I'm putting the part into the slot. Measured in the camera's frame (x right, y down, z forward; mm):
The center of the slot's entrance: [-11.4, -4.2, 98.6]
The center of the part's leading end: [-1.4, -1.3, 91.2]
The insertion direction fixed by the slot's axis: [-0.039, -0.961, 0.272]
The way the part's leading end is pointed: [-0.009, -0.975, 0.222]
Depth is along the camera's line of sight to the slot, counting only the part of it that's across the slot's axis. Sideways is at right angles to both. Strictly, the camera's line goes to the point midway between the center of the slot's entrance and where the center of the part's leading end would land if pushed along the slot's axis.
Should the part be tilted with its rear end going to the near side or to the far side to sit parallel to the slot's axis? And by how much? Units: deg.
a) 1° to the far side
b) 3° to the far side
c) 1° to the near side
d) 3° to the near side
d
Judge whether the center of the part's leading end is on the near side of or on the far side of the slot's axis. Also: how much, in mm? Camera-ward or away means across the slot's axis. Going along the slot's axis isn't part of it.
7 mm to the near side
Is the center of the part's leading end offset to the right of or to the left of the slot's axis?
Right
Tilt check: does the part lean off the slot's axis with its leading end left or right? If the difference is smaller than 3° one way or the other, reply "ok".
ok
